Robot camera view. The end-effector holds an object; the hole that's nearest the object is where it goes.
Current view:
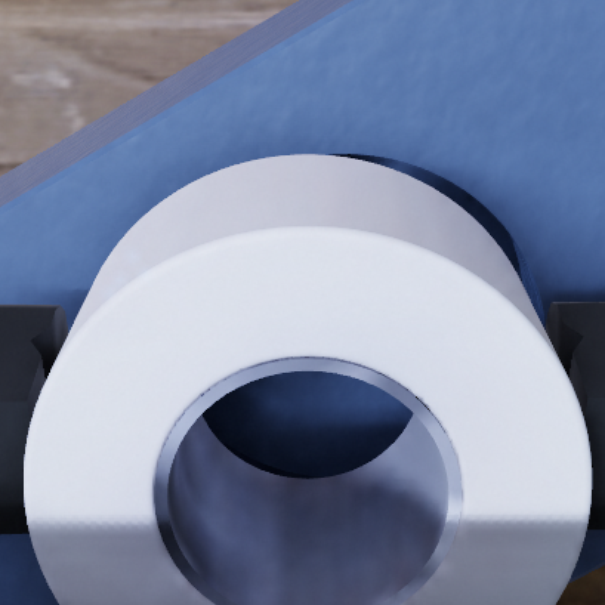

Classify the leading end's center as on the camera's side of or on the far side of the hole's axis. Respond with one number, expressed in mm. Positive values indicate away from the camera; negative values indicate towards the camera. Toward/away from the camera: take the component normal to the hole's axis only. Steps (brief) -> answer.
Leading end at (307, 376), hole at (343, 351)
Gap along the axis ≈ 19.5 mm
Pushed straight in, it lands at (305, 312)
Its miss has a component of 42.0 px towards the camera
Scale that way ≈ 7.08 px/mm
Offset = 42.0 / 7.08 = 5.9 mm
Answer: -5.9
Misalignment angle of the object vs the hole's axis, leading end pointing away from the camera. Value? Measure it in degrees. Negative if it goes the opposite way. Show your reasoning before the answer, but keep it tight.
If it were straight, the object would be seen about 25° from end-on
It's seen about 27° from end-on
Its back end leans 27 - 25 = 2° away from the camera, so its leading end points towards the camera
Answer: -2
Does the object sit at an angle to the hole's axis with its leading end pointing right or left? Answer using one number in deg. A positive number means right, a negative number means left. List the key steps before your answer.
Leading end at (307, 376)
20 mm back along its center line: (307, 471)
If it were straight, that would be at (310, 465)
The difference has a component of 2.8 px left
At about 10.29 px/mm, that's 2.8 / 10.29 = 0.3 mm
Its back end leans asin(0.3 / 20) = 1° that way, so its leading end points right
Answer: 1
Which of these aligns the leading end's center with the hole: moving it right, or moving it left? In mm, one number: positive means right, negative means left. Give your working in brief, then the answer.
Leading end at (307, 376), hole at (343, 351)
Gap along the axis ≈ 19.5 mm
Pushed straight in, it lands at (305, 312)
Its miss has a component of 34.5 px left
Scale that way ≈ 7.56 px/mm
Offset = 34.5 / 7.56 = 4.6 mm
Answer: 4.6
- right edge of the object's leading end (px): (539, 361)
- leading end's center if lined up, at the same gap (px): (350, 420)
